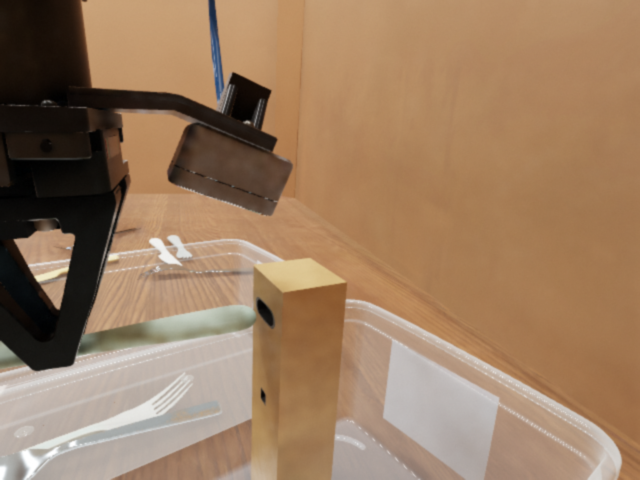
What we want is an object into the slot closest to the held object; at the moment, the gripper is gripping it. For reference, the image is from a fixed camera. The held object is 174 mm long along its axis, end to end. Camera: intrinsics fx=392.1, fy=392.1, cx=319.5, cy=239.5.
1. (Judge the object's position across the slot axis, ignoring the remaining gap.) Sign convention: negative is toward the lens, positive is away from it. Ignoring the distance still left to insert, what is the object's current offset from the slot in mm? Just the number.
7.5
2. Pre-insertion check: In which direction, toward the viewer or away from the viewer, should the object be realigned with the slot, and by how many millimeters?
Toward the viewer, 7.5 mm
